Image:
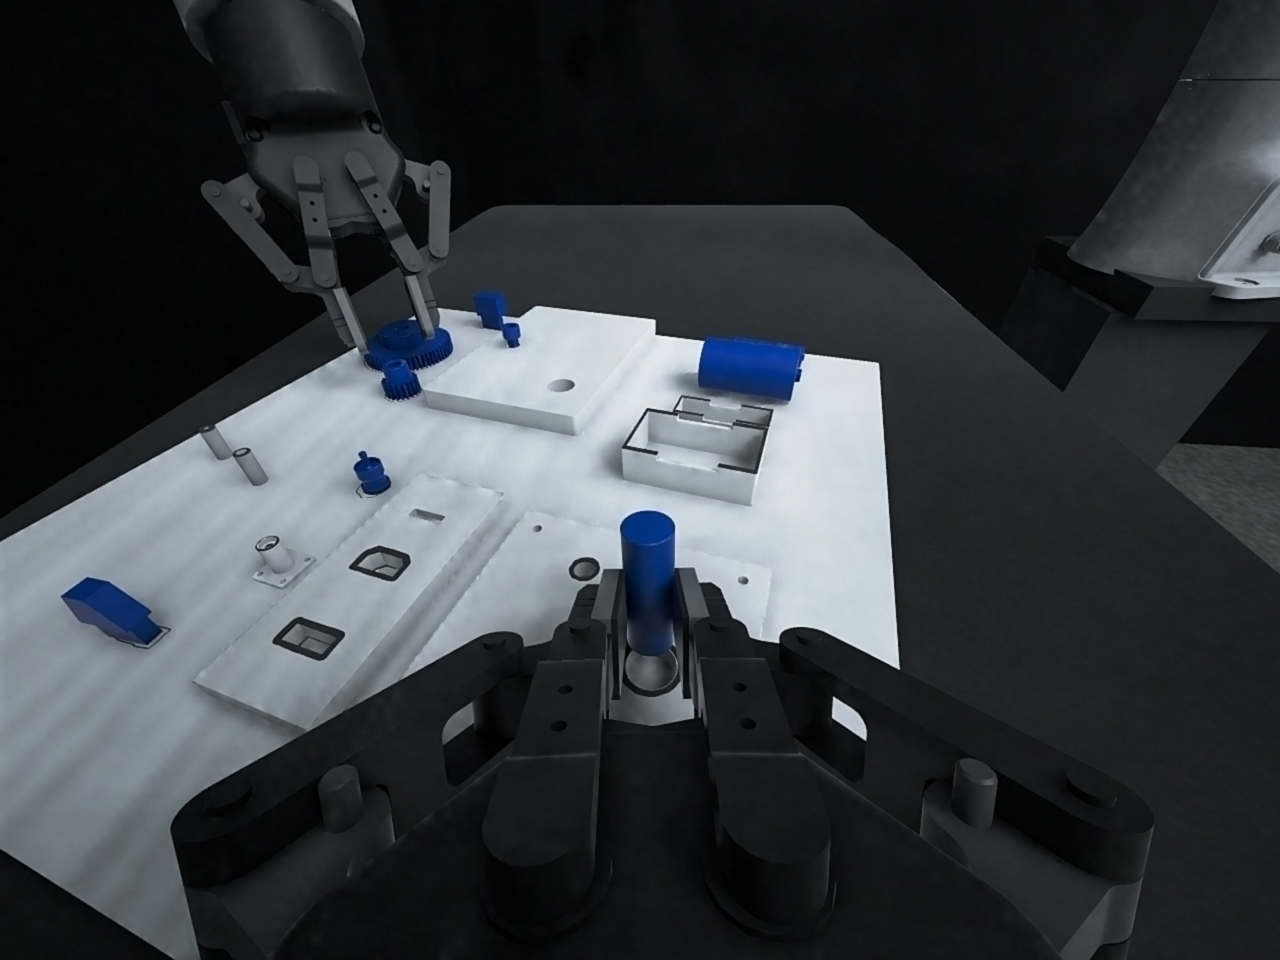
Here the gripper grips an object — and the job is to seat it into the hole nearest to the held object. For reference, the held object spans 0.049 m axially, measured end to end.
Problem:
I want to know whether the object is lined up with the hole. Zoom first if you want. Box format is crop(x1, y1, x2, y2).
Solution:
crop(530, 480, 800, 750)
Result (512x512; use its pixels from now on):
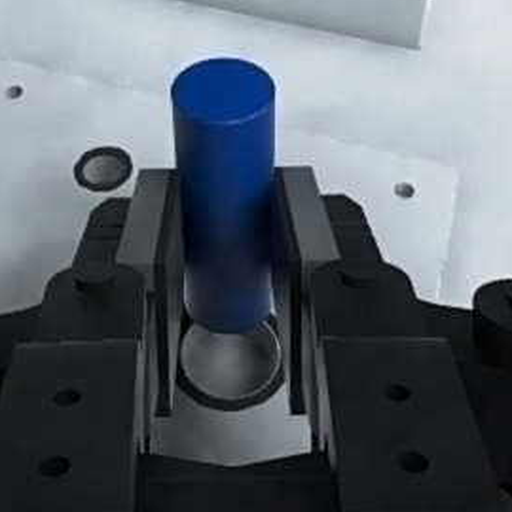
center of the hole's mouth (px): (229, 351)
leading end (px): (228, 298)
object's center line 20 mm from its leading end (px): (226, 221)
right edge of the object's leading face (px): (272, 298)
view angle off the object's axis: 39°
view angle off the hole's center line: 30°
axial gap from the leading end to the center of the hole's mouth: 2.6 mm
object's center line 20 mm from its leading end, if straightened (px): (228, 230)
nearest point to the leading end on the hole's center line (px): (229, 344)
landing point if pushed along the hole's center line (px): (228, 307)
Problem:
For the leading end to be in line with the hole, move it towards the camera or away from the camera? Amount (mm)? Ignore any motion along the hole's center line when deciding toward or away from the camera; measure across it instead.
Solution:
8.9 mm towards
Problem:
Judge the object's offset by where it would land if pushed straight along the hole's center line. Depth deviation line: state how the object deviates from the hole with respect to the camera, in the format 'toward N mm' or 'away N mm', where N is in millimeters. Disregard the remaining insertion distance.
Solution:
away 8.9 mm
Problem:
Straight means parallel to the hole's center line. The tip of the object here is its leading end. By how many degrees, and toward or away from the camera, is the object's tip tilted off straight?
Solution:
6 degrees, toward the camera.
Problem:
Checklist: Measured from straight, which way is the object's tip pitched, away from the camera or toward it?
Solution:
The tip is pitched 6° toward the camera.
